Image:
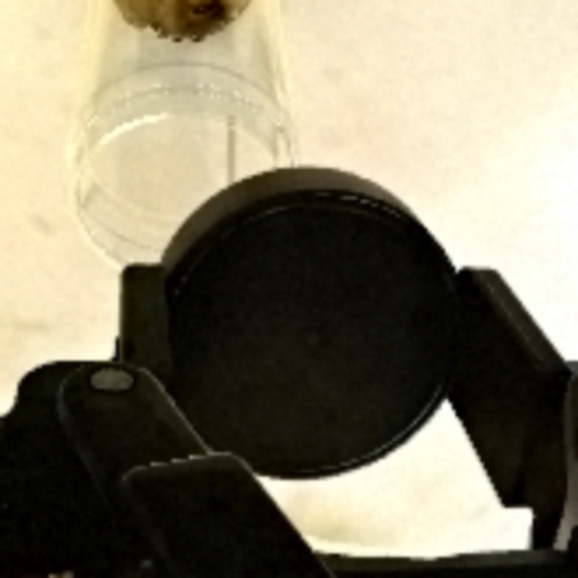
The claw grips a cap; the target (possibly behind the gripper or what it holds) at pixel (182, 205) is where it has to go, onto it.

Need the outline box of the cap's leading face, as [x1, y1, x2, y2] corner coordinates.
[148, 165, 443, 441]
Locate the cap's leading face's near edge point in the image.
(293, 164)
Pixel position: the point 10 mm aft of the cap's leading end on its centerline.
(309, 335)
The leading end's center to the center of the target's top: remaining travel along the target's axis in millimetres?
32.4 mm
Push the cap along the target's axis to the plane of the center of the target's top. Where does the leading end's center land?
(289, 188)
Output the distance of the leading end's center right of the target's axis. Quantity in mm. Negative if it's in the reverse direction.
+20.6
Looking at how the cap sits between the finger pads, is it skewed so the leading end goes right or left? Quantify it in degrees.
0 deg
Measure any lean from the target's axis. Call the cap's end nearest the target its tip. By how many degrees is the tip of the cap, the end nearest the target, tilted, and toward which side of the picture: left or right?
5° to the left
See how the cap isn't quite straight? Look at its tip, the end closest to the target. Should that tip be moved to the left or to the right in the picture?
Right
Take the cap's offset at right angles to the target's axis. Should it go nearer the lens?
No
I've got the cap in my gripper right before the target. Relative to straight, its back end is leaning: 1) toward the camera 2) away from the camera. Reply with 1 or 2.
1
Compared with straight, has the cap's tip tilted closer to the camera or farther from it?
Farther from the camera.
